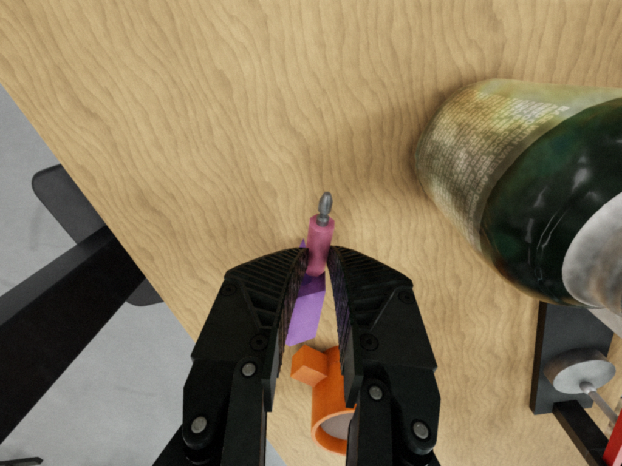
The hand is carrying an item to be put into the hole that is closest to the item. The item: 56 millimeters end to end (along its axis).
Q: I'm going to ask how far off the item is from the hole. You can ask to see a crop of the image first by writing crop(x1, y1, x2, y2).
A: crop(250, 180, 370, 300)
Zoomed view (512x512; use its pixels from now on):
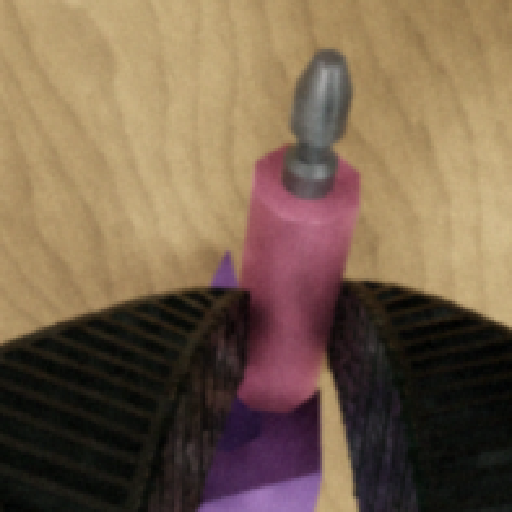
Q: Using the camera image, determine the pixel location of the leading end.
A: (271,374)
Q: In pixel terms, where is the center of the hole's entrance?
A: (210,413)
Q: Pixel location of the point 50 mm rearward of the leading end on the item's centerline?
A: (322,101)
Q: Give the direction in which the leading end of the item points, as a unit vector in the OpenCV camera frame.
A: [-0.10, 0.66, 0.75]
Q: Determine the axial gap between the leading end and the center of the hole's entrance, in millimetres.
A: 2.6 mm
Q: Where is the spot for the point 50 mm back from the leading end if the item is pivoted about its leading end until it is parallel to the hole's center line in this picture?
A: (335,25)
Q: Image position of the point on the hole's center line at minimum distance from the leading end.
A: (213,398)
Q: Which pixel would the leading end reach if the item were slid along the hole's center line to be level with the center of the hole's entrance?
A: (268,390)
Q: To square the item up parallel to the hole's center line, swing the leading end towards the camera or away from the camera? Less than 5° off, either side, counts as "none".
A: Towards
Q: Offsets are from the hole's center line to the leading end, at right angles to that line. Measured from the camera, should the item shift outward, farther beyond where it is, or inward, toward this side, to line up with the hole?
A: Inward
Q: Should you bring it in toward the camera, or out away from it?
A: In toward the camera
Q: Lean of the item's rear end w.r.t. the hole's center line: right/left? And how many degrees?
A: Left, 0.4°
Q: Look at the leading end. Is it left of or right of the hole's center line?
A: Right
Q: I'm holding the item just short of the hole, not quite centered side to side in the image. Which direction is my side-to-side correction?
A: Leftward.
